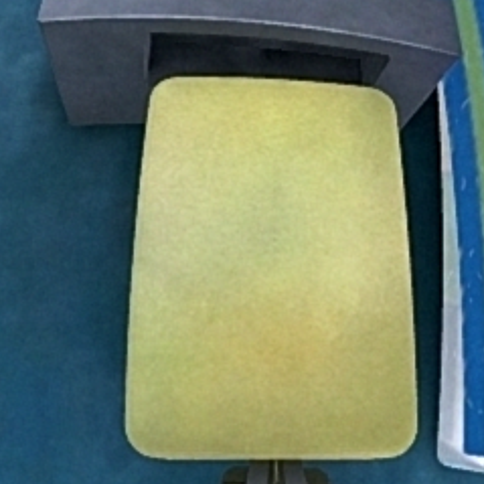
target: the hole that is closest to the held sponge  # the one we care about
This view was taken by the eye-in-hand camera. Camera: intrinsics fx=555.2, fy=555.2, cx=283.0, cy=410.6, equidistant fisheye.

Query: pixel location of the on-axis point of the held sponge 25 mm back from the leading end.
x=271, y=166

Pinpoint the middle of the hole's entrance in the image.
x=263, y=66

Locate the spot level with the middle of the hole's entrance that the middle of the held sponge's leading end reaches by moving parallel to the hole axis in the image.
x=271, y=71

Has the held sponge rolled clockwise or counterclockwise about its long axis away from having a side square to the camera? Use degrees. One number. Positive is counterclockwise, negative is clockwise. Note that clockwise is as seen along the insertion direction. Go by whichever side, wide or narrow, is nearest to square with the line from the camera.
-4.7

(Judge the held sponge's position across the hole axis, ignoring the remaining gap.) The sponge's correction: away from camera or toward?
Toward the camera.

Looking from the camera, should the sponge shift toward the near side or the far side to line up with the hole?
Near side

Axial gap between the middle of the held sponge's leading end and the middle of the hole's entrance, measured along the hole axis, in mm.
12.7 mm

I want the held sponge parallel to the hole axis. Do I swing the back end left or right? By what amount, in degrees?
right, 0.5 degrees

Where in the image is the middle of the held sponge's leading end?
x=271, y=102

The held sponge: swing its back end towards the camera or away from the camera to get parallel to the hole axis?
away

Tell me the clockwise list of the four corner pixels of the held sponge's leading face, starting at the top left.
x=163, y=74, x=384, y=86, x=364, y=132, x=170, y=123

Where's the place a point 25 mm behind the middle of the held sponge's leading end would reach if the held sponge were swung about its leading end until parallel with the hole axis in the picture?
x=271, y=170

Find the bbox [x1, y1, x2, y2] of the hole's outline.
[142, 32, 392, 102]

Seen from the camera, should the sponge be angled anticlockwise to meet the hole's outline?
No
